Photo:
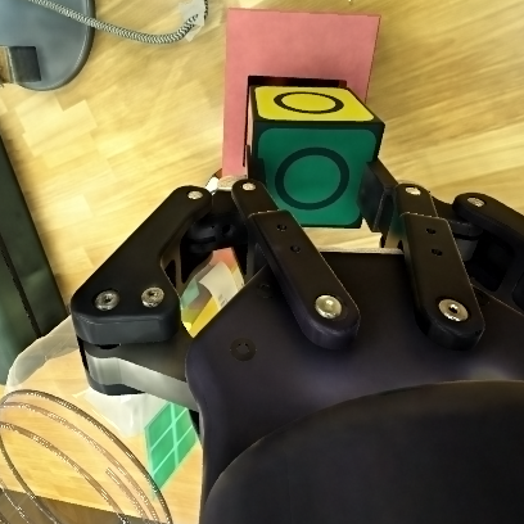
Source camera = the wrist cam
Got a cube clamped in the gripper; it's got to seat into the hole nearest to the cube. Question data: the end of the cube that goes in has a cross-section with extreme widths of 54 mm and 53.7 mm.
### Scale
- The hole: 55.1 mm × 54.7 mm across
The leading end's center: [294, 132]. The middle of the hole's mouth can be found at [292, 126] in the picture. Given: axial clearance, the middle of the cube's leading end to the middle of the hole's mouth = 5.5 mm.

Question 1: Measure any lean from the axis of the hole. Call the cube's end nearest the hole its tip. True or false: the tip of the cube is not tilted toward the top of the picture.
False
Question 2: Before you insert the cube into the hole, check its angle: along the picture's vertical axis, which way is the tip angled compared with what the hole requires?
Up
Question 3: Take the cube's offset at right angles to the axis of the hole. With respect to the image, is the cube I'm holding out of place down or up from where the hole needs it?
down
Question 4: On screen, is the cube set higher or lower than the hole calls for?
lower
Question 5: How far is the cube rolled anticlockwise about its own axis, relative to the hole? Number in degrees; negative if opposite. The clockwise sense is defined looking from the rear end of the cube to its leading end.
1
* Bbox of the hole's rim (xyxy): [242, 75, 347, 173]
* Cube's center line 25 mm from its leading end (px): [301, 151]
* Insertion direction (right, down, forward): [0.07, -0.36, 0.93]
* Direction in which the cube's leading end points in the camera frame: [0.01, -0.48, 0.88]
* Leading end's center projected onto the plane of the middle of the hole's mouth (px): [293, 130]
